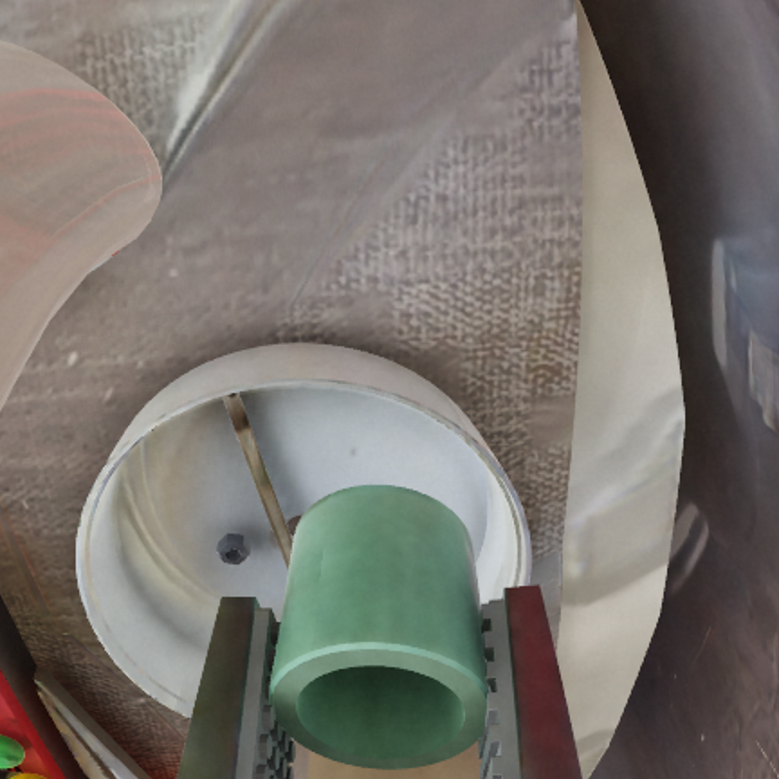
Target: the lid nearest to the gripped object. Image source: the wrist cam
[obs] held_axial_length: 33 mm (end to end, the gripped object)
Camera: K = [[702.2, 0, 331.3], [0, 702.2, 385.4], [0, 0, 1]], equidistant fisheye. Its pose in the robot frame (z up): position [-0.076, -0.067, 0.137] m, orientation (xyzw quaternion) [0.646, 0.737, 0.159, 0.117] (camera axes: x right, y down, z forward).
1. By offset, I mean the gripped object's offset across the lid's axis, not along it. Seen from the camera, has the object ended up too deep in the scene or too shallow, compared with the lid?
Too shallow
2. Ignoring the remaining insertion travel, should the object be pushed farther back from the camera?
Yes.
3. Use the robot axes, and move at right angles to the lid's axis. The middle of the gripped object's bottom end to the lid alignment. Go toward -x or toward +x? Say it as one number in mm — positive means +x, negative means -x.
27.5
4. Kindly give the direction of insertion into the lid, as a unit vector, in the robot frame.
[0.00, 0.00, -1.00]
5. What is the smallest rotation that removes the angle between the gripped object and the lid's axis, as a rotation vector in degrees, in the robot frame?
[-5, -7, 0]
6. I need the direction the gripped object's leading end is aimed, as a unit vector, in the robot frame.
[-0.12, 0.08, -0.99]
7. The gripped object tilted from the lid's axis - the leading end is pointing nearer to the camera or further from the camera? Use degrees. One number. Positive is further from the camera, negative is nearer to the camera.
-6
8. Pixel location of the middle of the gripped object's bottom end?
(383, 548)
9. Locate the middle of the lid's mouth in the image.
(302, 595)
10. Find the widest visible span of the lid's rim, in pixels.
446
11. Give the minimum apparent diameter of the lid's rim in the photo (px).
348
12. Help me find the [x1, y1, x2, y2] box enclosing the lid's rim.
[80, 386, 527, 734]
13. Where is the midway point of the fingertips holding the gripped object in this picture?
(383, 653)
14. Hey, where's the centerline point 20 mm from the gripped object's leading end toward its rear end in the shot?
(382, 644)
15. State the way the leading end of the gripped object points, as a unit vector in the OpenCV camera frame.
[0.07, -0.48, 0.87]
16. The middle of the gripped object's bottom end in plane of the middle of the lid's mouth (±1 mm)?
no
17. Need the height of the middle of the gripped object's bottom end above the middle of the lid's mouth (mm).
19.8
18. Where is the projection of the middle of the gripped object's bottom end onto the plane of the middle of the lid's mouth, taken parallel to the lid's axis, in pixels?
(373, 485)
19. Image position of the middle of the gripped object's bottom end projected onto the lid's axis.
(302, 664)
